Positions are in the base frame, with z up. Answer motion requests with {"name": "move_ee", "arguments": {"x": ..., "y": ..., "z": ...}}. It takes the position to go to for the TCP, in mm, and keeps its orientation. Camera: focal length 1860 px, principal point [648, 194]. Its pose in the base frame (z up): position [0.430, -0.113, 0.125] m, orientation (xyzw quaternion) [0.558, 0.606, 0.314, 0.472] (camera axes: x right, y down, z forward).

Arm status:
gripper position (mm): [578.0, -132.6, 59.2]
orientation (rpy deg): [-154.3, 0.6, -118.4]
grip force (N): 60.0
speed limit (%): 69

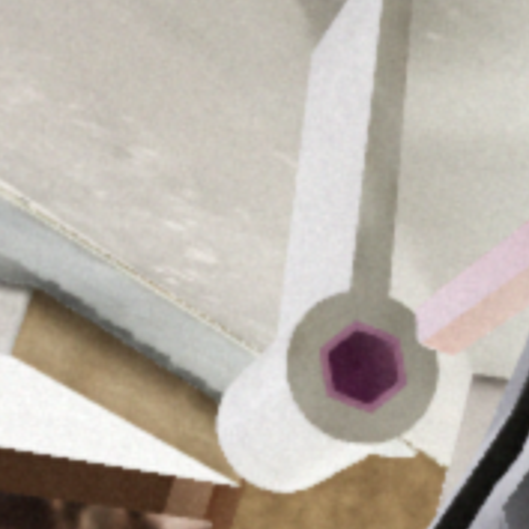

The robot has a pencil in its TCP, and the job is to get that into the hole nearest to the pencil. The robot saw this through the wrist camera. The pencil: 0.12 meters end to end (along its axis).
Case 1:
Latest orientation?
[-154.3, 0.6, -118.4]
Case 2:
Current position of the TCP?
[578.0, -132.6, 59.2]
